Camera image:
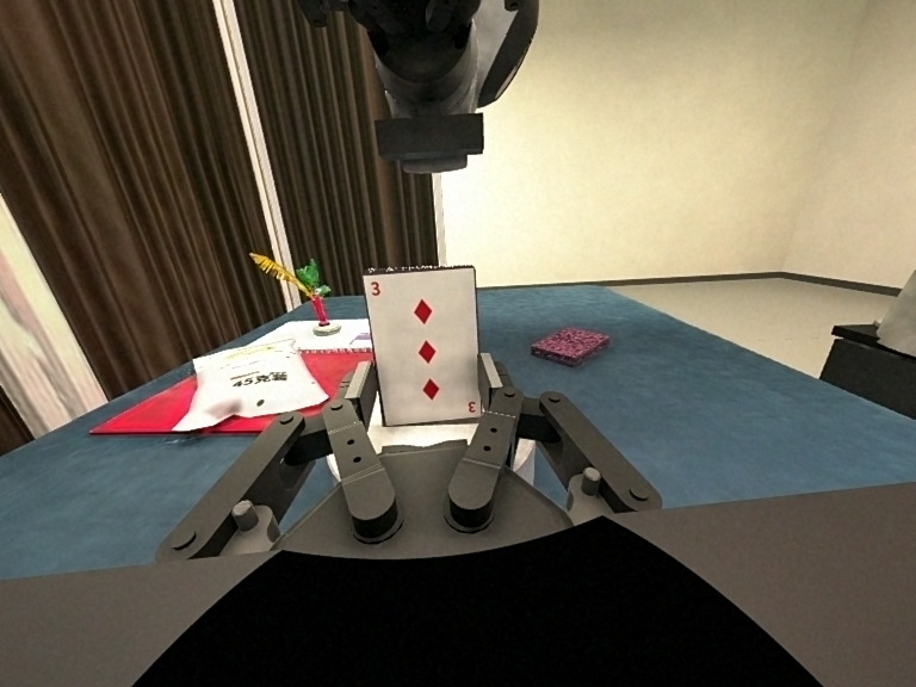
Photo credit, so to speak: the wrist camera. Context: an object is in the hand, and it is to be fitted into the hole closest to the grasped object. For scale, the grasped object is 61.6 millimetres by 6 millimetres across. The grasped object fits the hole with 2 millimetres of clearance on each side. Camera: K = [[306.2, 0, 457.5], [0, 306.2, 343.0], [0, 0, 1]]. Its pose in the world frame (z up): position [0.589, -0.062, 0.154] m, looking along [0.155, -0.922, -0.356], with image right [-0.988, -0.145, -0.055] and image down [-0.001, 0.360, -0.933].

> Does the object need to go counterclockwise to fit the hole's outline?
No
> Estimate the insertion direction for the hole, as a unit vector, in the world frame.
[0.00, 0.00, -1.00]
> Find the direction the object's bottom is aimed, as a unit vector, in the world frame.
[-0.01, 0.06, -1.00]
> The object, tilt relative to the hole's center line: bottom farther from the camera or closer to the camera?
closer
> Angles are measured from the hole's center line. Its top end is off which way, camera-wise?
Away from the camera.
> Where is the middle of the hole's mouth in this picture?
(432, 420)
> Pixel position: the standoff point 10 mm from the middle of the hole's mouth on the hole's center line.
(431, 406)
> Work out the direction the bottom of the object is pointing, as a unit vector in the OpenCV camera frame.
[0.05, 0.95, 0.29]
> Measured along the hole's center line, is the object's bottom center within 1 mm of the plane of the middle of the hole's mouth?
yes
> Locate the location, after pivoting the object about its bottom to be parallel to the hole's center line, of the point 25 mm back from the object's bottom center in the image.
(429, 383)
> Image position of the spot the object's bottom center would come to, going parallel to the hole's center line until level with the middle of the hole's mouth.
(433, 420)
